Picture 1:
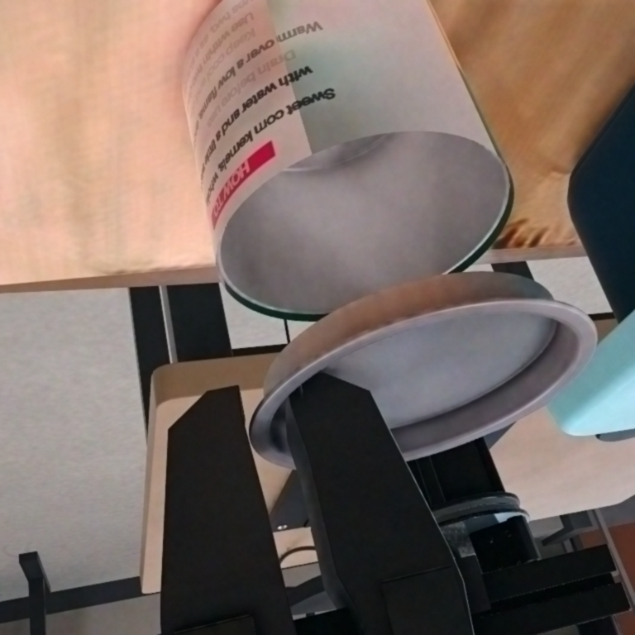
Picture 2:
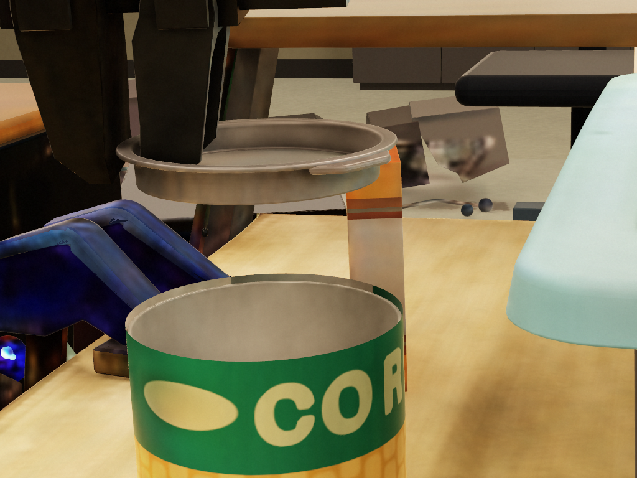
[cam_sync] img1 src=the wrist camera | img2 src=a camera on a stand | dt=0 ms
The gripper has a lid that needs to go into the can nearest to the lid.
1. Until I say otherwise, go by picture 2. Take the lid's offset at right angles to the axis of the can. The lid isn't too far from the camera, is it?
Yes, it is.

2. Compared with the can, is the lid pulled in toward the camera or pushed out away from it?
Pushed out
